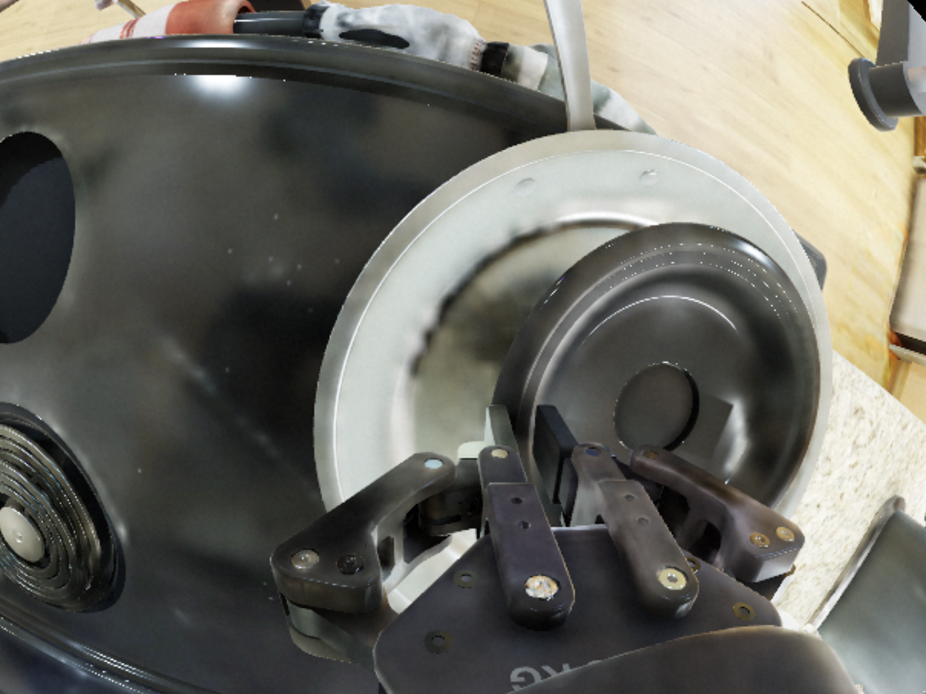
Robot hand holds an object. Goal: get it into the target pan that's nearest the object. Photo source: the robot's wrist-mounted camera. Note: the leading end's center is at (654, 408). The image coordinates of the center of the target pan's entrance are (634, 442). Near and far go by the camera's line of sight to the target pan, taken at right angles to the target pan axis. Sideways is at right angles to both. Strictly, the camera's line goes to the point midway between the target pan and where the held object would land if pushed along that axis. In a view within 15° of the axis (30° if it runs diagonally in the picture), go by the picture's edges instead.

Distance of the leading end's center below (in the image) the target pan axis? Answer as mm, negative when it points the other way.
-20

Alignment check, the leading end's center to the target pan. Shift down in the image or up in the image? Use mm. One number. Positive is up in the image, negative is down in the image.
-20

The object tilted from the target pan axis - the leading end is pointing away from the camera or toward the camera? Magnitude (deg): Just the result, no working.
toward, 1°
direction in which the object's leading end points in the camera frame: [-0.02, -0.37, 0.93]
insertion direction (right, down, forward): [-0.01, -0.35, 0.94]
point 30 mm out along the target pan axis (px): (661, 467)
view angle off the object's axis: 36°
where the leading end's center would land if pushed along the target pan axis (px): (652, 407)
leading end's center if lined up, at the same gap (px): (635, 443)
